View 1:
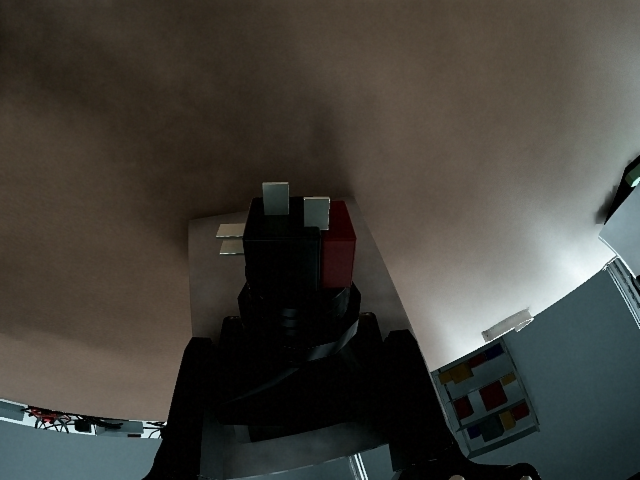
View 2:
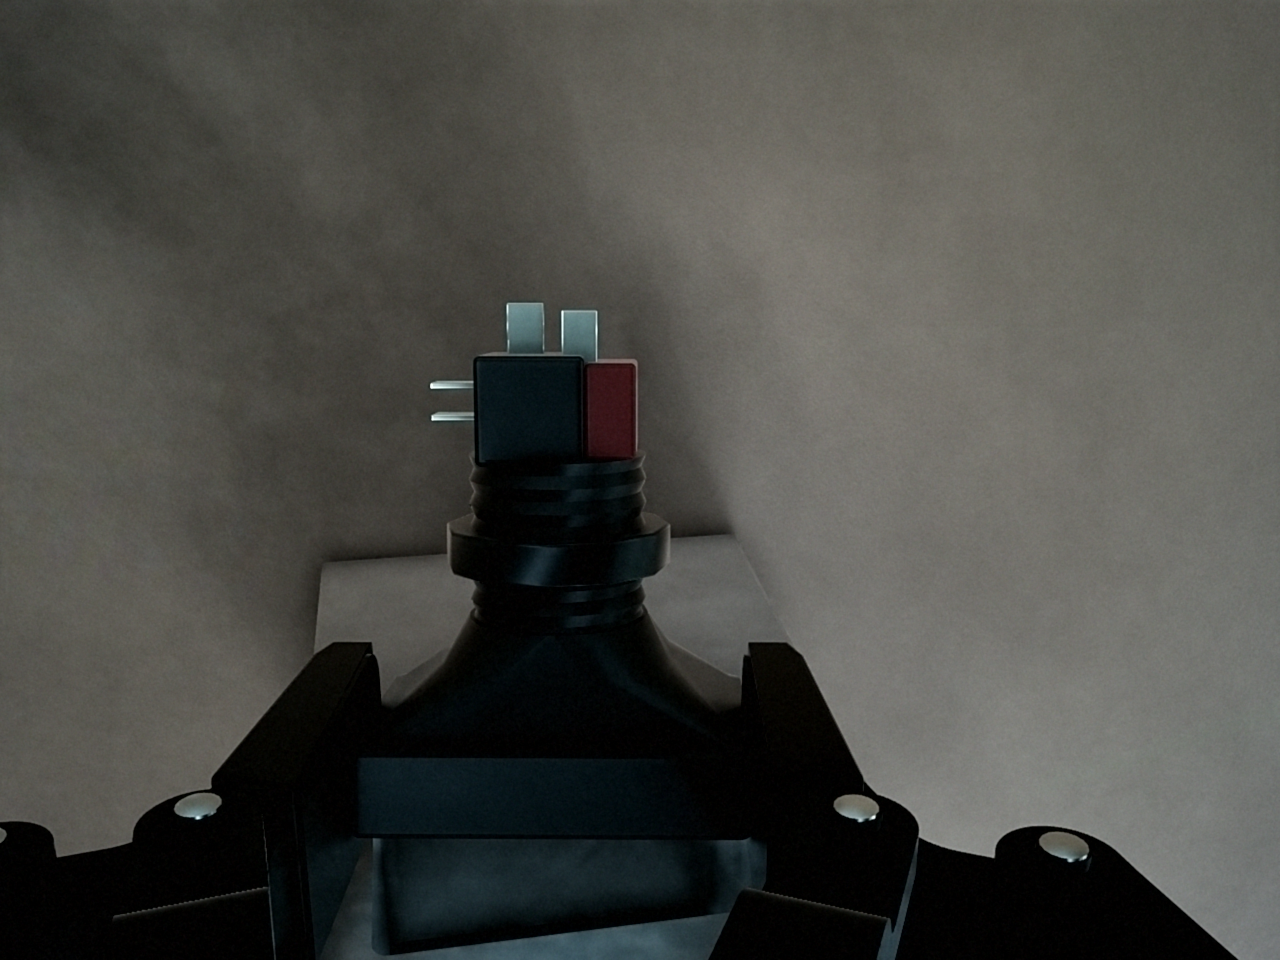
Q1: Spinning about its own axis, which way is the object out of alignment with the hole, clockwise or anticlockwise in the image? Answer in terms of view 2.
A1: It's out clockwise.
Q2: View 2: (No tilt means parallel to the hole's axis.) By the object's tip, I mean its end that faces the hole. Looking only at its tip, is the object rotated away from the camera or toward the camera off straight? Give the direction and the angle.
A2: Toward the camera, 18°
